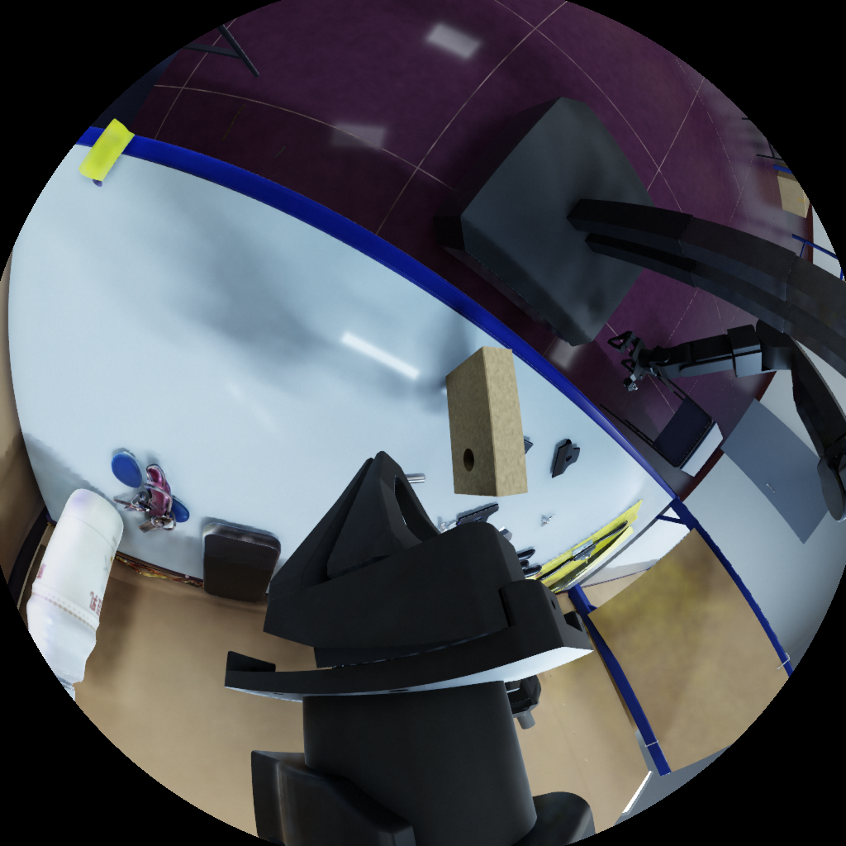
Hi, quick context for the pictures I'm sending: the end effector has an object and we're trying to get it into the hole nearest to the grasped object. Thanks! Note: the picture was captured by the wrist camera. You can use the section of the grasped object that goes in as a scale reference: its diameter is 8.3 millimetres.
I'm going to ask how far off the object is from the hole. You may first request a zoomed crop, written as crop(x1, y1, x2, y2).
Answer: crop(380, 420, 500, 540)
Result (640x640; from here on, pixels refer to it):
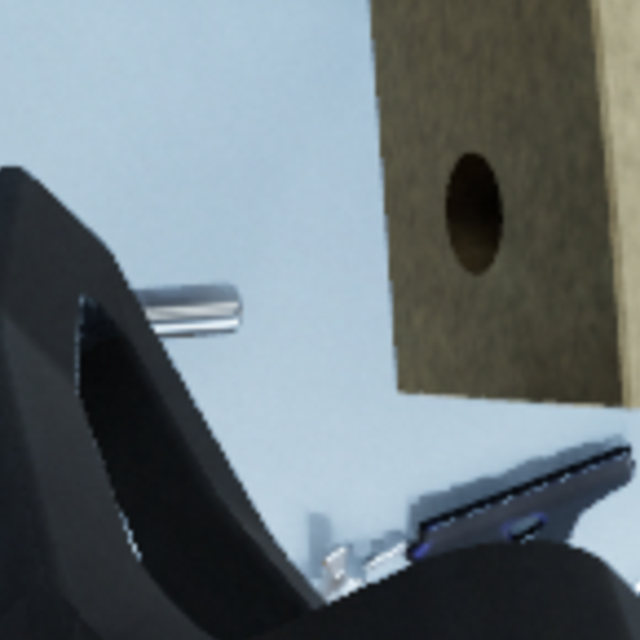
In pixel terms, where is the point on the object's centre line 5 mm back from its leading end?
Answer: (185, 311)
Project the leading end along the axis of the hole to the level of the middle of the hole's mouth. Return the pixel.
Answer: (505, 287)
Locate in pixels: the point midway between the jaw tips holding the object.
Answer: (18, 229)
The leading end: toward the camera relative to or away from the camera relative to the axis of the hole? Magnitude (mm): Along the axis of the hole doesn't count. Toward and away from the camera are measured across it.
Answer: 6 mm toward
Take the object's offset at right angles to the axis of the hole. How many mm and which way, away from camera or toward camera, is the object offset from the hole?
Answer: 6 mm toward the camera.
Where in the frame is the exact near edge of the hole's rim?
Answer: (502, 210)
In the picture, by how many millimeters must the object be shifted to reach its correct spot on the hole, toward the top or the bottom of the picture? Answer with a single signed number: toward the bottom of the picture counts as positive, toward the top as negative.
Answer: -8 mm
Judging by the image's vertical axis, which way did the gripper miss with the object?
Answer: Down
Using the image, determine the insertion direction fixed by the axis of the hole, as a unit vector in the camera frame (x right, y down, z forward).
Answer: [0.95, 0.00, 0.32]
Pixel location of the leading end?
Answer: (237, 307)
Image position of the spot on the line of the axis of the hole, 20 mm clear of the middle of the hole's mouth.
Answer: (292, 223)
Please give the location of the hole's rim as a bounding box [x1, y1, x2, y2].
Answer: [446, 151, 502, 275]
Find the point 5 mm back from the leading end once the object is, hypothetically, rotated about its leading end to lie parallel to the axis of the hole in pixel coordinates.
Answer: (185, 310)
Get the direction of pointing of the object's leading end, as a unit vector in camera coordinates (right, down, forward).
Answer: [0.96, -0.02, 0.27]
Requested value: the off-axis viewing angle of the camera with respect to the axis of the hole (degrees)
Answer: 63
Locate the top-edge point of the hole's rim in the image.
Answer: (469, 152)
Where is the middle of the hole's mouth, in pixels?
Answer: (473, 213)
